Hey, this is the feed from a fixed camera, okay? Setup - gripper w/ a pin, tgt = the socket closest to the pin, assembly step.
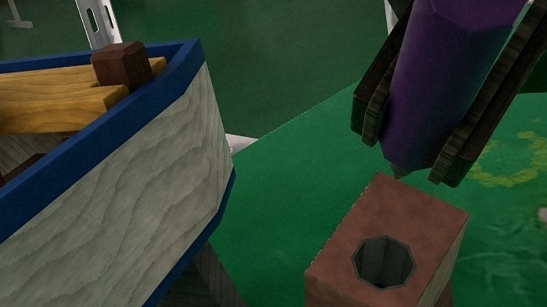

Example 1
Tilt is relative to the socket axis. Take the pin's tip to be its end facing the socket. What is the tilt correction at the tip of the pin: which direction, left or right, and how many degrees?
Right, 4.9°
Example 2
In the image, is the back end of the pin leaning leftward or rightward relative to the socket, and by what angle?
Rightward, 4.9°
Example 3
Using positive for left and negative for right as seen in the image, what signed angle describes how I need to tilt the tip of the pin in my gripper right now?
-4.9°
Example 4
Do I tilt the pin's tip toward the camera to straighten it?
Yes.
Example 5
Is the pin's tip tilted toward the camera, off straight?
No.
